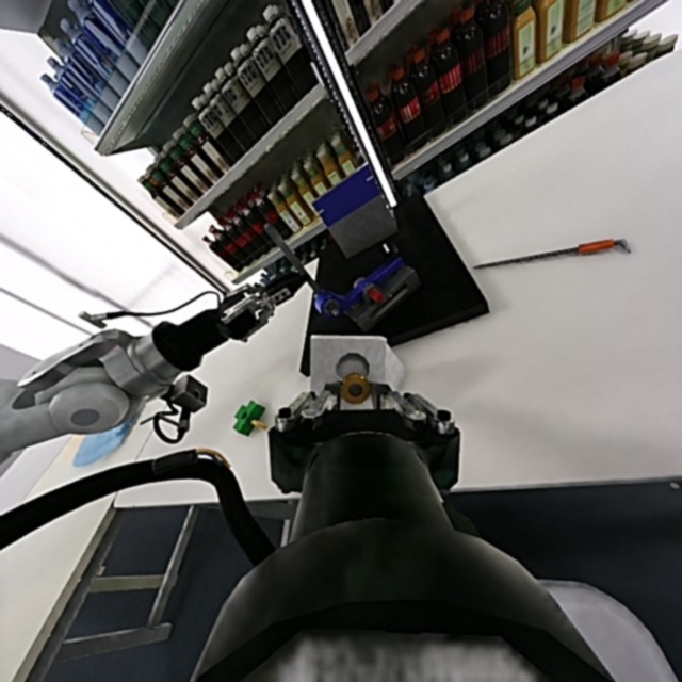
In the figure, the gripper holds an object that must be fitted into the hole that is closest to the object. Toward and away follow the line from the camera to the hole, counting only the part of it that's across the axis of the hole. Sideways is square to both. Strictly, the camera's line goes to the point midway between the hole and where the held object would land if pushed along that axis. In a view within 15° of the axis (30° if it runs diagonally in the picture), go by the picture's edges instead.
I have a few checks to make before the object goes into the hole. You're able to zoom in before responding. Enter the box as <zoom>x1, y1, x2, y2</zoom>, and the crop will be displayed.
<zoom>300, 330, 420, 450</zoom>
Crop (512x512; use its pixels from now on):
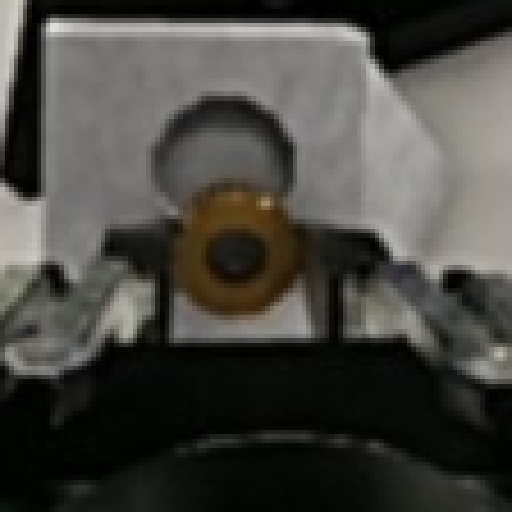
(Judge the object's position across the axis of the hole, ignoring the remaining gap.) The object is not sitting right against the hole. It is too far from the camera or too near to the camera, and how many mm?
Too far from the camera, by 15.2 mm.
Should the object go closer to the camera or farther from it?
Closer
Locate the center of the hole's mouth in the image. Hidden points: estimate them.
(223,166)
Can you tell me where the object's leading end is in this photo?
(233,239)
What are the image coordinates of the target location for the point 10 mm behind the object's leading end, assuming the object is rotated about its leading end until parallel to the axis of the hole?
(238,254)
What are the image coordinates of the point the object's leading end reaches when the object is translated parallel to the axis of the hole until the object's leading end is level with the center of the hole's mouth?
(230,231)
